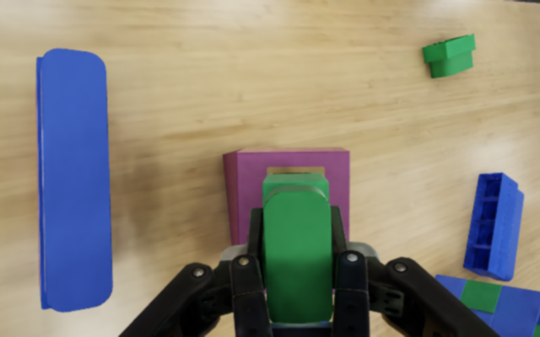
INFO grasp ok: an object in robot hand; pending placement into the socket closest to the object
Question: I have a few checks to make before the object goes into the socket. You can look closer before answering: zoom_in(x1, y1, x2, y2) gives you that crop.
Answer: zoom_in(180, 100, 400, 320)
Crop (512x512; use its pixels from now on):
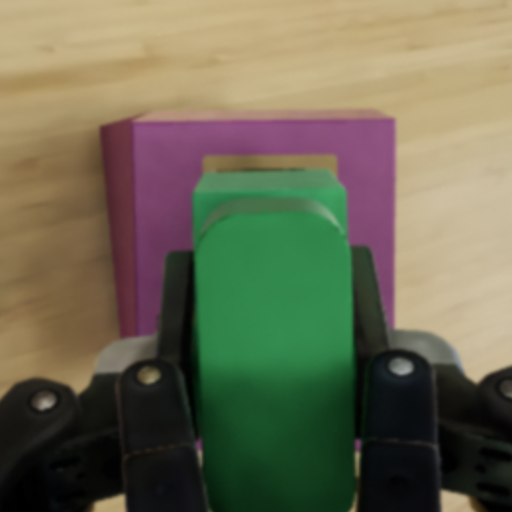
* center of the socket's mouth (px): (270, 285)
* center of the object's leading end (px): (270, 298)
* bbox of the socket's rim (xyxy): [209, 168, 330, 399]
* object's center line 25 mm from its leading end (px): (272, 326)
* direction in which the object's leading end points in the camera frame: [0.05, -0.09, 0.99]
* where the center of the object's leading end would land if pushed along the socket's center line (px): (269, 275)
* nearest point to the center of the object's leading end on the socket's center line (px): (271, 310)

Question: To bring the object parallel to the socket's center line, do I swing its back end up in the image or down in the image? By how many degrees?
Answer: 1.1 degrees down

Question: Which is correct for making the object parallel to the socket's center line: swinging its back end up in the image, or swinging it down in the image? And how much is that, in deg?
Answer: 1.1 degrees down

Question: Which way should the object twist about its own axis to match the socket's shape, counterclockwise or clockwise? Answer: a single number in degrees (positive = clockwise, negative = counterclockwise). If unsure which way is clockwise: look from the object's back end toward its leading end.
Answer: 1.3

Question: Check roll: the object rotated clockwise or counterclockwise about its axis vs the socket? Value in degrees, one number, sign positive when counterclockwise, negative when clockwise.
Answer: 1.3

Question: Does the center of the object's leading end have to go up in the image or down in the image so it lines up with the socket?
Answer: down
